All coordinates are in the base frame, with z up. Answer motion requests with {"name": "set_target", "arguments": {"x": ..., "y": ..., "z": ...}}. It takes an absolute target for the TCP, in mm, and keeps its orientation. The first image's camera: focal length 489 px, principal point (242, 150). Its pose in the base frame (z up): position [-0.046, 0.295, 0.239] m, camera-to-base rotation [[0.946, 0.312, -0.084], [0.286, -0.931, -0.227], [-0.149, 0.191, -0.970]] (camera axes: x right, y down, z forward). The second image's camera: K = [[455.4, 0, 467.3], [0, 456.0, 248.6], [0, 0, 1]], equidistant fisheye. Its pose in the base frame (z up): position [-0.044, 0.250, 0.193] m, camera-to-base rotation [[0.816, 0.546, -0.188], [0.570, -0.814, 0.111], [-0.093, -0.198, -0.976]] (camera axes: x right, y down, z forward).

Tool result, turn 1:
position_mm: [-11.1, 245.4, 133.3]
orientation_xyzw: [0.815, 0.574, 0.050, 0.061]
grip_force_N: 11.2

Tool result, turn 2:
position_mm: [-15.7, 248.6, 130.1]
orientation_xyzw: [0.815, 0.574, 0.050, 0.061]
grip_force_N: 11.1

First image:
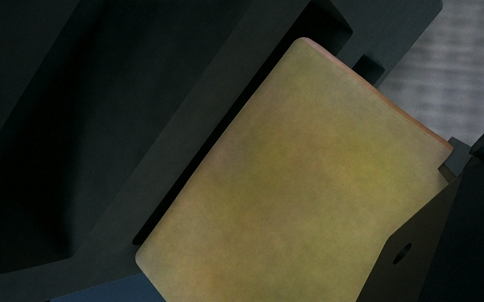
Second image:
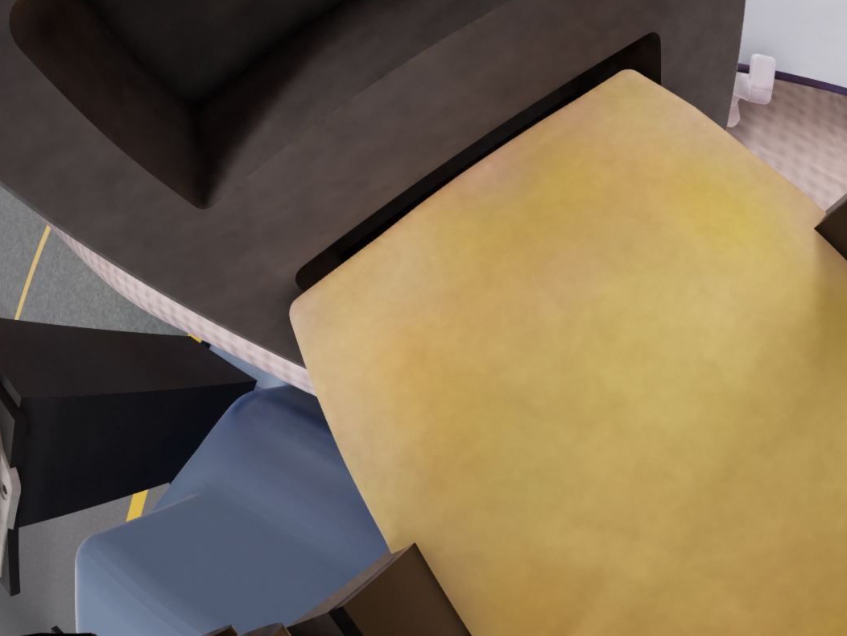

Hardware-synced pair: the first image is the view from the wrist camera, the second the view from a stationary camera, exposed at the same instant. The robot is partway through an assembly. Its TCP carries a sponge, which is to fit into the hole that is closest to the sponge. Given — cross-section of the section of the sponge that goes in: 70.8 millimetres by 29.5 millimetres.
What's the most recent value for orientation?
[0.815, 0.574, 0.050, 0.061]
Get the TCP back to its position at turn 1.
{"name": "set_target", "arguments": {"x": -11.1, "y": 245.4, "z": 133.3}}
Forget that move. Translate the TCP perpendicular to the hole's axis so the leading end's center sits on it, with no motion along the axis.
{"name": "set_target", "arguments": {"x": -13.4, "y": 254.7, "z": 129.8}}
